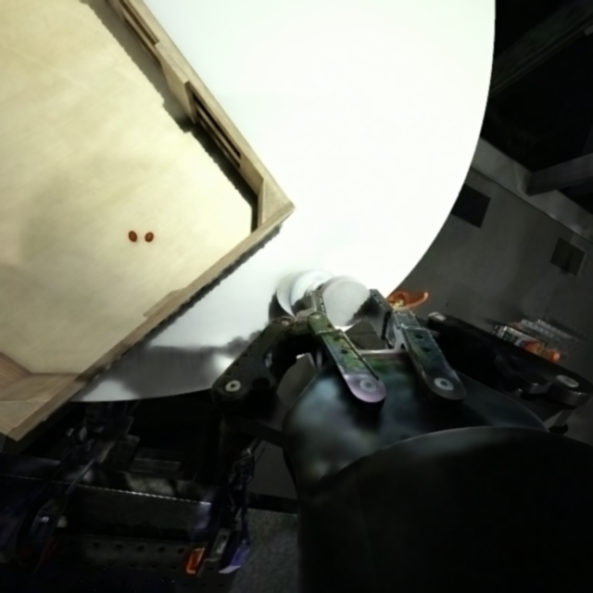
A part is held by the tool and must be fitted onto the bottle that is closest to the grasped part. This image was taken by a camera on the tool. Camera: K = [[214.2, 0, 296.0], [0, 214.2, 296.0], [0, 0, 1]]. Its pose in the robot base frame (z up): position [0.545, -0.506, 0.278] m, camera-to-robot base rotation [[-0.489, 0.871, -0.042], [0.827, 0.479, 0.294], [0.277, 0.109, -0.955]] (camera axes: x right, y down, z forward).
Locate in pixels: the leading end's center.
(342, 298)

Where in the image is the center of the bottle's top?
(329, 302)

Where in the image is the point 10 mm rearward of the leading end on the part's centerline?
(345, 304)

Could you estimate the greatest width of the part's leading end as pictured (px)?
51

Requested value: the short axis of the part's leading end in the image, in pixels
44

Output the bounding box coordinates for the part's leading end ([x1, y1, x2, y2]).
[317, 274, 367, 320]

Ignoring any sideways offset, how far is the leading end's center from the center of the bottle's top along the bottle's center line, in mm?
10.5 mm

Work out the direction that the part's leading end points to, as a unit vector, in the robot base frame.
[-0.39, 0.06, -0.92]

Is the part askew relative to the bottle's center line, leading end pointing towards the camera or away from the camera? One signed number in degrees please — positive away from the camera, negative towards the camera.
9.8

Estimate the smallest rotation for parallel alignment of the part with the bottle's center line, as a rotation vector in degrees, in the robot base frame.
[-4, -23, 0]

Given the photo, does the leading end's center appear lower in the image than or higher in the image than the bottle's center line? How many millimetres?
5.7 mm higher

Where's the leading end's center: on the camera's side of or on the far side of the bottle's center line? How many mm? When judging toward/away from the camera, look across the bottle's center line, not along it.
4.7 mm to the far side

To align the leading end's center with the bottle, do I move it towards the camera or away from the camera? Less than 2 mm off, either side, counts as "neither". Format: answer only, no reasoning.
towards

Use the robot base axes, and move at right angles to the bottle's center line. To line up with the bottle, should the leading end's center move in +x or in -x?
+x

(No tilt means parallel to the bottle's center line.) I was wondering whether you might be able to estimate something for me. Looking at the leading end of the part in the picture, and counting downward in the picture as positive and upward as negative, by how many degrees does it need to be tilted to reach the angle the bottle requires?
+21.3°
